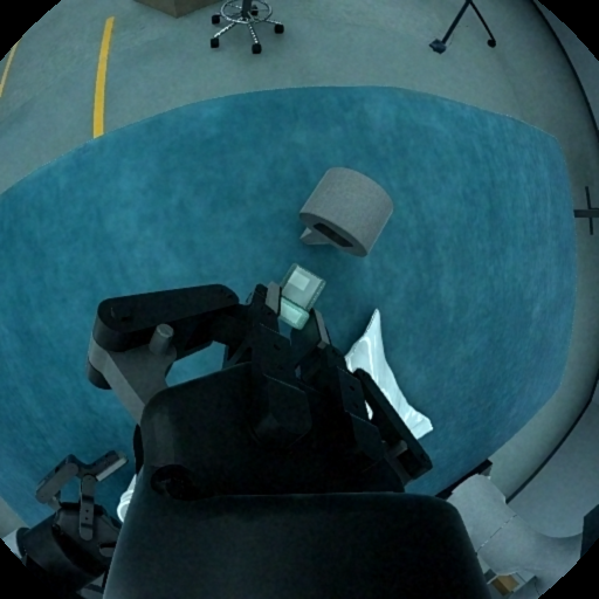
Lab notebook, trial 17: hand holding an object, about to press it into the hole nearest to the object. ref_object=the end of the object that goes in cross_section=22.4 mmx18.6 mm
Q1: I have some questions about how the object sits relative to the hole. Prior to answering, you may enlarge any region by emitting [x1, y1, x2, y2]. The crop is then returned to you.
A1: [240, 220, 390, 370]
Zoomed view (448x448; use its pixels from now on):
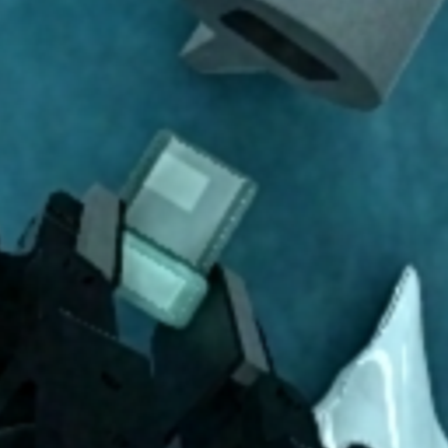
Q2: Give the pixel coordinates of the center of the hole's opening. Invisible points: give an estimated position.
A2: [277, 47]
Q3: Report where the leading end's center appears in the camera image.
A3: [208, 160]
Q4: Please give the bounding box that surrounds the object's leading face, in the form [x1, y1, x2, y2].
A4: [160, 123, 262, 193]
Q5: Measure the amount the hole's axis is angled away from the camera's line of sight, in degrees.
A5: 76°
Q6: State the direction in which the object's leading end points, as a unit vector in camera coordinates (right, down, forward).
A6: [0.51, -0.86, 0.05]
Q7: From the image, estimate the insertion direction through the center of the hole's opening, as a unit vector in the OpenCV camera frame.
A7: [0.52, -0.85, -0.02]
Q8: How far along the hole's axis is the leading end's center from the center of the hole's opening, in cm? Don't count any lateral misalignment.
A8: 2.8 cm
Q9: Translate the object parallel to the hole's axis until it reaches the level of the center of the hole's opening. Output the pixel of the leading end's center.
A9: [279, 44]
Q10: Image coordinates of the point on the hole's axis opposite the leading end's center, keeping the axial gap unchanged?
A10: [207, 160]
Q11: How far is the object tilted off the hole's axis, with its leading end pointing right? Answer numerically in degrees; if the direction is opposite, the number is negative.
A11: 0
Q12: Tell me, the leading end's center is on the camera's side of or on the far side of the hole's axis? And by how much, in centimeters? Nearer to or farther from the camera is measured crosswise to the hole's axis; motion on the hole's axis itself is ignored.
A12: Unclear from this view: somewhere between 0.8 cm to the camera's side and 0.5 cm to the far side. I'd look again from closer, or from another side.
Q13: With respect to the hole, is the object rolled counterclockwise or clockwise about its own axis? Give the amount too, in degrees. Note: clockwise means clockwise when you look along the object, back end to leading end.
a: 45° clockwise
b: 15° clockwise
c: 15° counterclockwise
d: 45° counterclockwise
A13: c
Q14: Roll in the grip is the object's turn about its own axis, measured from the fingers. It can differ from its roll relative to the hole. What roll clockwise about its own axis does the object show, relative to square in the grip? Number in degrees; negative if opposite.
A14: -16
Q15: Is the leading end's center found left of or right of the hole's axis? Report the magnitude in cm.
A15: 0.0 cm
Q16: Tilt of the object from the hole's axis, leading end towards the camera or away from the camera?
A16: Away
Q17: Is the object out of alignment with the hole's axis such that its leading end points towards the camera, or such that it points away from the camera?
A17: Away
